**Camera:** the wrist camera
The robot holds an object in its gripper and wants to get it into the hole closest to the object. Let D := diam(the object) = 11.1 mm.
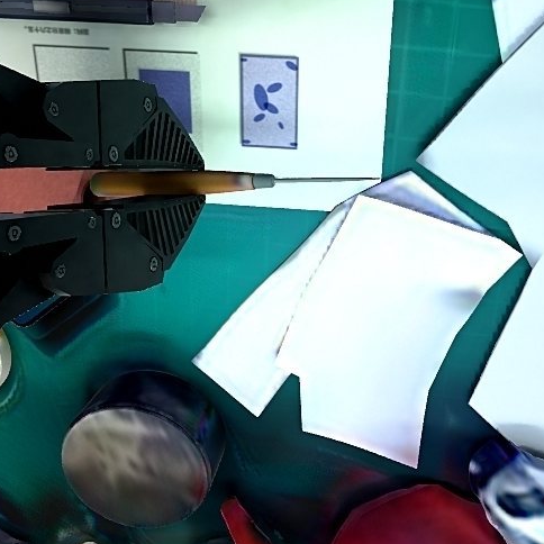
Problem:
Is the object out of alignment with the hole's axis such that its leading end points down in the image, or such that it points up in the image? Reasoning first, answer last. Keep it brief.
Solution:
Leading end at (96, 184)
50 mm back along its center line: (197, 182)
If it were straight, that would be at (203, 189)
The difference has a component of 6.4 px up in the image
At about 2.25 px/mm, that's 6.4 / 2.25 = 2.8 mm
Its tail end leans asin(2.8 / 50) = 3° that way, so its leading end points down in the image
Answer: down
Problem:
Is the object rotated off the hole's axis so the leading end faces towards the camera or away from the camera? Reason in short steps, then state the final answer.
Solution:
Leading end at (96, 184)
50 mm back along its center line: (197, 182)
If it were straight, that would be at (203, 189)
The difference has a component of 5.6 px towards the camera
At about 0.82 px/mm, that's 5.6 / 0.82 = 6.8 mm
Its tail end leans asin(6.8 / 50) = 8° that way, so its leading end points away from the camera
Answer: away
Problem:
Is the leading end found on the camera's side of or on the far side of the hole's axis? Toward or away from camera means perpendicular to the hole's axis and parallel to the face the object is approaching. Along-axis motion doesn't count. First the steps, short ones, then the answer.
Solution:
Leading end at (96, 184), hole at (93, 199)
Gap along the axis ≈ 3.1 mm
Pushed straight in, it lands at (90, 184)
Its miss has a component of 4.7 px towards the camera
Scale that way ≈ 1.29 px/mm
Offset = 4.7 / 1.29 = 3.6 mm
Answer: camera's side
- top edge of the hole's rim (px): (95, 181)
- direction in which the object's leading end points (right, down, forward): [-0.98, 0.02, 0.19]
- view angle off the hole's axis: 59°
